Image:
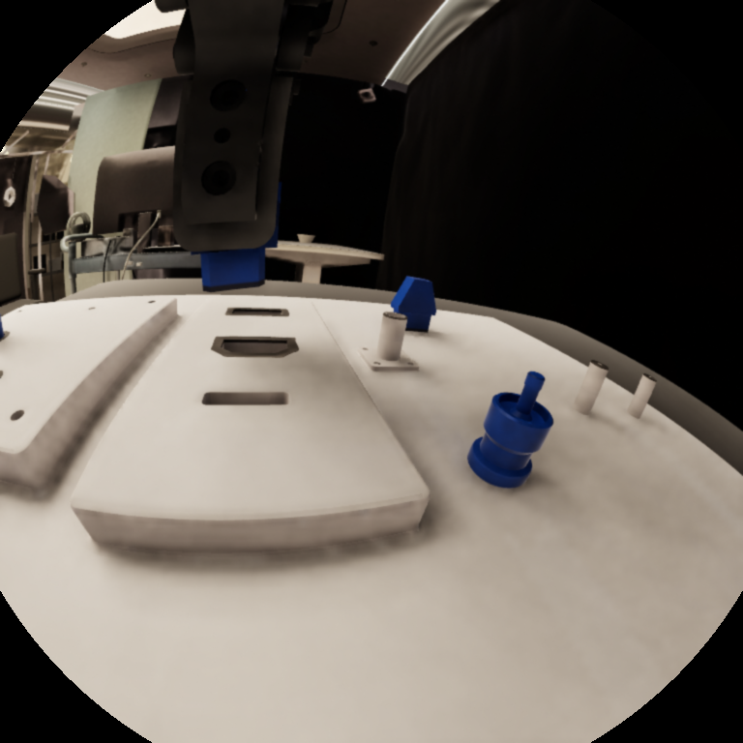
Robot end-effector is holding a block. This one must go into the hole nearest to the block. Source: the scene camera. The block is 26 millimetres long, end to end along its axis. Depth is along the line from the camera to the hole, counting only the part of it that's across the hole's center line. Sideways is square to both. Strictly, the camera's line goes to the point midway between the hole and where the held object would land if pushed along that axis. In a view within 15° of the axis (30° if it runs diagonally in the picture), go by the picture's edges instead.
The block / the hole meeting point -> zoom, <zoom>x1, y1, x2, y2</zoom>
<zoom>120, 200, 320, 400</zoom>
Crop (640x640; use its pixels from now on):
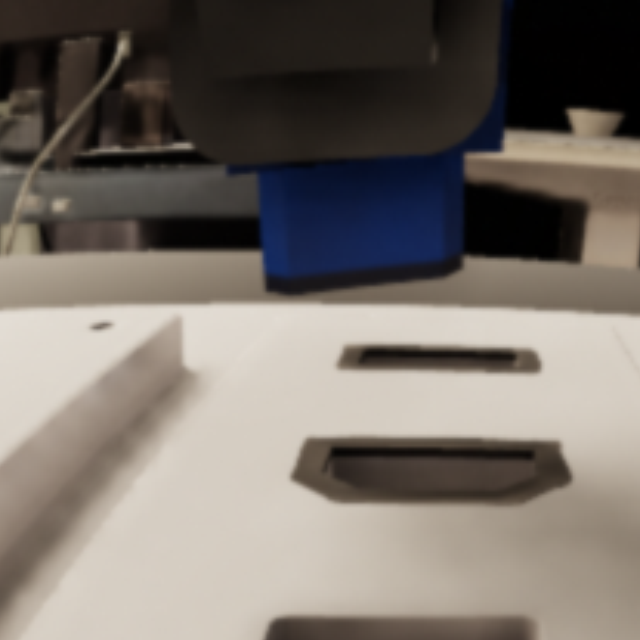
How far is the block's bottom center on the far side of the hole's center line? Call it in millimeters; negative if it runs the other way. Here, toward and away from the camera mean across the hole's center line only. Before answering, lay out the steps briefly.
Bottom at (362, 271), hole at (428, 467)
Gap along the axis ≈ 15.8 mm
Pushed straight in, it lands at (360, 454)
Its miss has a component of 13.7 px farther from the camera
Scale that way ≈ 4.1 px/mm
Offset = 13.7 / 4.1 = 3.3 mm
Final answer: 3.3
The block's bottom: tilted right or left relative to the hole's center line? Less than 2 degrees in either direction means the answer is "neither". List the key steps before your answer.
Bottom at (362, 271)
10 mm back along its center line: (360, 151)
If it were straight, that would be at (370, 149)
The difference has a component of 9.8 px left
At about 12.33 px/mm, that's 9.8 / 12.33 = 0.8 mm
Its back end leans asin(0.8 / 10) = 5° that way, so its bottom points right
Final answer: Right
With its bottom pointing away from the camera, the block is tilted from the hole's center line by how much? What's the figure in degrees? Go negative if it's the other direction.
8
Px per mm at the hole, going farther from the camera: 4.2
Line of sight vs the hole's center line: 69 degrees
